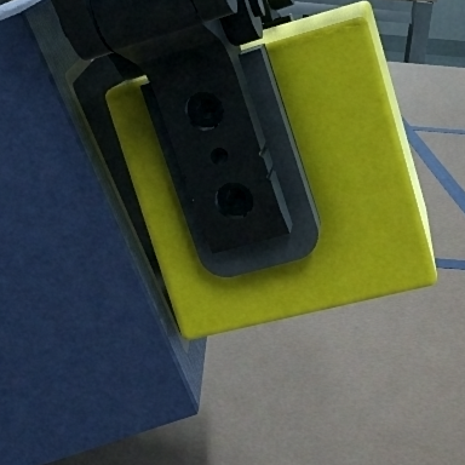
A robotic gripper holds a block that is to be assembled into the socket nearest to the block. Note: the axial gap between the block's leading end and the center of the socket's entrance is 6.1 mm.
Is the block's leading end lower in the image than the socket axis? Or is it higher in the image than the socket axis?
lower

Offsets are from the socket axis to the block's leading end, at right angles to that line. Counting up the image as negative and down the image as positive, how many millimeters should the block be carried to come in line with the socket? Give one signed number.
-4.5 mm

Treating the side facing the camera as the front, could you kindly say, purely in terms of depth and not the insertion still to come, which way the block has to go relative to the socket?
Toward the back

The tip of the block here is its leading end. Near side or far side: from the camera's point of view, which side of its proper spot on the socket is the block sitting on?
Near side

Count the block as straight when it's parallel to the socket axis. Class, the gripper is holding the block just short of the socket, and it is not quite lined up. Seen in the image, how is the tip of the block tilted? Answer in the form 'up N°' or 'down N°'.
up 5.1°

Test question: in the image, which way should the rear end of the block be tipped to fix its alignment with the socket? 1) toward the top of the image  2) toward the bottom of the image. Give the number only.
1

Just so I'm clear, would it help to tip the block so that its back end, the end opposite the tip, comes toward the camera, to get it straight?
No

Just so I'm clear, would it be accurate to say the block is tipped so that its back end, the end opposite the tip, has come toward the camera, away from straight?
Yes

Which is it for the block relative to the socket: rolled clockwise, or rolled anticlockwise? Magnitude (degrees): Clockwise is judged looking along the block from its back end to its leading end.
5.5° clockwise

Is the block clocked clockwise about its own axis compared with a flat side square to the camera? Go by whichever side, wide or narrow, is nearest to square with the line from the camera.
no
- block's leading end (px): [169, 188]
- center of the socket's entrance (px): [145, 175]
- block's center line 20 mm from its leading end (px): [260, 164]
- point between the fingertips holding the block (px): [275, 196]
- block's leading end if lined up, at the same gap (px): [170, 166]
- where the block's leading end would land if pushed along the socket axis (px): [143, 198]
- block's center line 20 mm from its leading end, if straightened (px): [259, 156]
